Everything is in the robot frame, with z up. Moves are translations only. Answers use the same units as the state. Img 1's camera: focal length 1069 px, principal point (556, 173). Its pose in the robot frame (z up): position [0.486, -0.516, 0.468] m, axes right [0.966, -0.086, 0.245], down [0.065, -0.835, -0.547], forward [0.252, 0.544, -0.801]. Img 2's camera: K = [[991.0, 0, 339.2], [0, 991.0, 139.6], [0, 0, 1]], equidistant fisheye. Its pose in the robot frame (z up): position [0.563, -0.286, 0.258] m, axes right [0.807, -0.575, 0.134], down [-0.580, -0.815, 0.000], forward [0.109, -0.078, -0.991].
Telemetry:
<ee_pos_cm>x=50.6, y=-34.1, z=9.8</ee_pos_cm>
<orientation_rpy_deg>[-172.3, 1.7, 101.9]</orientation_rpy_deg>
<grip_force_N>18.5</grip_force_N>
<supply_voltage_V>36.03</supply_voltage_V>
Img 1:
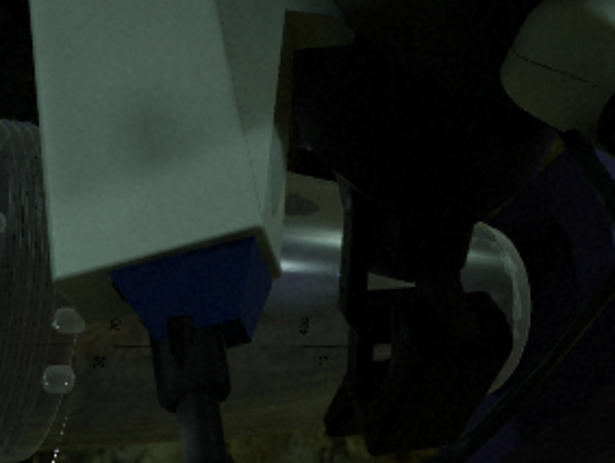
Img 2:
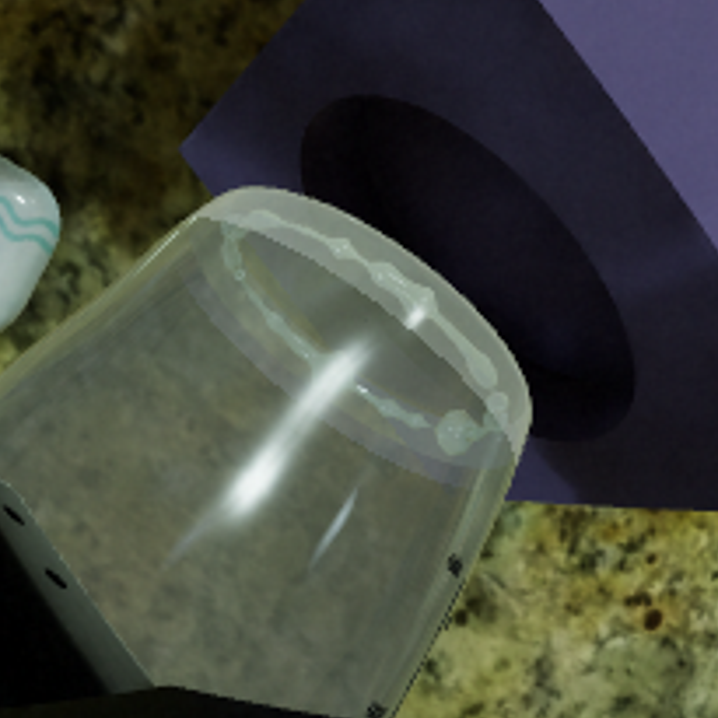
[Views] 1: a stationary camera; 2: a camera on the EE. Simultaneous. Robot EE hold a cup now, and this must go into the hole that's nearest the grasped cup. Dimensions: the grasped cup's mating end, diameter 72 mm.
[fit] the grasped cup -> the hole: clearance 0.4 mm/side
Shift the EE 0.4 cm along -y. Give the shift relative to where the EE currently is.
x=0.0, y=-0.4, z=0.0
